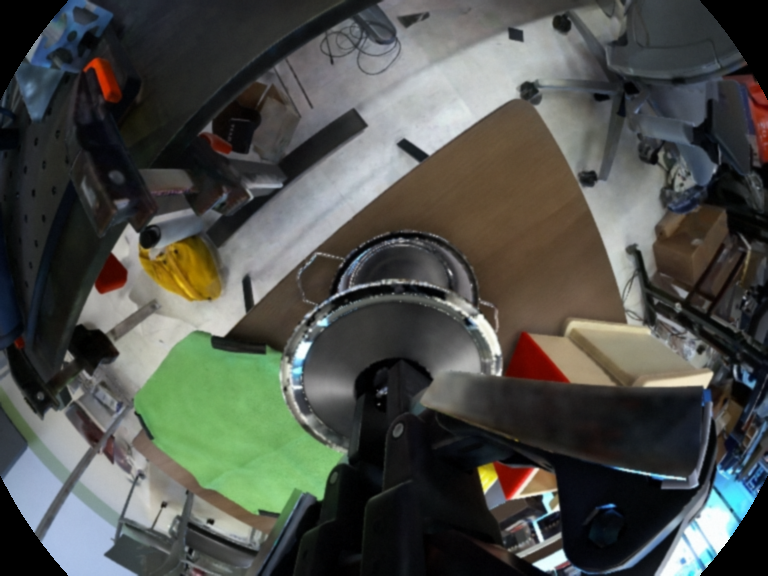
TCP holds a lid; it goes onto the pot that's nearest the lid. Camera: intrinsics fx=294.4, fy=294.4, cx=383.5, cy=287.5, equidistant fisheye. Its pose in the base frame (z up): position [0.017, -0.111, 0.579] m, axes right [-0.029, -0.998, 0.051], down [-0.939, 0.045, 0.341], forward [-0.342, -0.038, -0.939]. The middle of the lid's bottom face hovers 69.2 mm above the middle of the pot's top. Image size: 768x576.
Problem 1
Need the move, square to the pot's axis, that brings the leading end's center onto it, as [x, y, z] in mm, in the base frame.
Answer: [6.1, -13.9, 0.0]
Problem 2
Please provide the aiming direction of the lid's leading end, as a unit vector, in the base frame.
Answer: [-0.02, 0.00, -1.00]
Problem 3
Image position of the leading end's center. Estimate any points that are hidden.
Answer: (393,385)
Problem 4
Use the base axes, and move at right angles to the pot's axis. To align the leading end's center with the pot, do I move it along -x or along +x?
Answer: +x
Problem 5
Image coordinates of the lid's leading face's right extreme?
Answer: (485,364)
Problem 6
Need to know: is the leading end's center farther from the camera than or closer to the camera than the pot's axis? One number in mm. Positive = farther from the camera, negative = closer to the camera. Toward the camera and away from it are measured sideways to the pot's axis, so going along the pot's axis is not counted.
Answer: +3.6
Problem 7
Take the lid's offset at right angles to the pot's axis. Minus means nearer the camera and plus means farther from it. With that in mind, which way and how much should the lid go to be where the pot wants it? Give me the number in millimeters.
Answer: -3.6 mm
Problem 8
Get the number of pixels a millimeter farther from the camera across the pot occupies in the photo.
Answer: 1.4
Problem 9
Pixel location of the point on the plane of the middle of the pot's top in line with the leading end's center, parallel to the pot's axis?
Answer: (384,317)
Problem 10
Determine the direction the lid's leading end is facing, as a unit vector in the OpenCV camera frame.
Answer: [-0.05, -0.32, 0.94]
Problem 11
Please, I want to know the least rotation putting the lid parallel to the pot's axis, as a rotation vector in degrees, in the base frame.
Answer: [0, -1, 0]
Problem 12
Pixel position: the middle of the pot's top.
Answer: (406,308)
